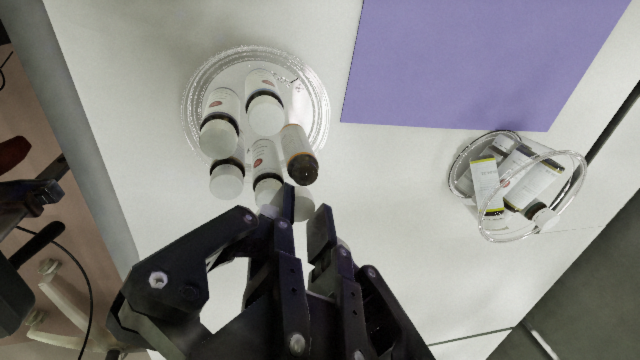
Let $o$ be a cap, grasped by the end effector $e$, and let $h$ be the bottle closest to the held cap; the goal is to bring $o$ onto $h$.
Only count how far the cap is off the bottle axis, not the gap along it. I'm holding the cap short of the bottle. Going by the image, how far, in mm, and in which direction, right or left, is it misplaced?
10.2 mm, left

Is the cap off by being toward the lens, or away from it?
Away from the lens, 6.3 mm.
